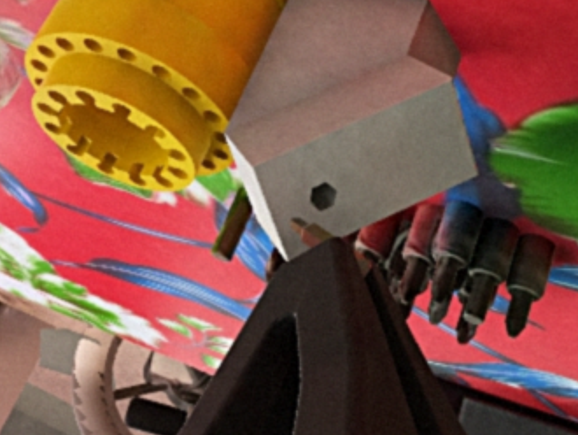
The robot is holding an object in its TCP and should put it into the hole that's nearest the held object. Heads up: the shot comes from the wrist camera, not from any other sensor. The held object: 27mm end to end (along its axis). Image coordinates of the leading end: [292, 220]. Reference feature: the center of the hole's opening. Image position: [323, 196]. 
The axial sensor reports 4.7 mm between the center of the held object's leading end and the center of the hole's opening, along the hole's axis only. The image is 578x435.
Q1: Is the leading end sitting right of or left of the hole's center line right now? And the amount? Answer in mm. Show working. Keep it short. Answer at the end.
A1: Leading end at [292, 220], hole at [323, 196]
Gap along the axis ≈ 4.7 mm
Pushed straight in, it lands at [284, 211]
Its miss has a component of 38.6 px left
Scale that way ≈ 5.11 px/mm
Offset = 38.6 / 5.11 = 7.6 mm
Answer: 7.6 mm left
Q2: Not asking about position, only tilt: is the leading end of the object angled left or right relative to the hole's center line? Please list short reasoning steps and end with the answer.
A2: Leading end at [292, 220]
10 mm back along its center line: [315, 237]
If it were straight, that would be at [309, 242]
The difference has a component of 6.0 px right
At about 5.55 px/mm, that's 6.0 / 5.55 = 1.1 mm
Its rear end leans asin(1.1 / 10) = 6° that way, so its leading end points left
Answer: left
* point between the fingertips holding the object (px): [325, 264]
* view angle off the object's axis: 29°
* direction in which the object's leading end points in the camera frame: [-0.39, -0.21, 0.90]
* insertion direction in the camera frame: [-0.28, -0.30, 0.91]
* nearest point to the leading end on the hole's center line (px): [331, 205]
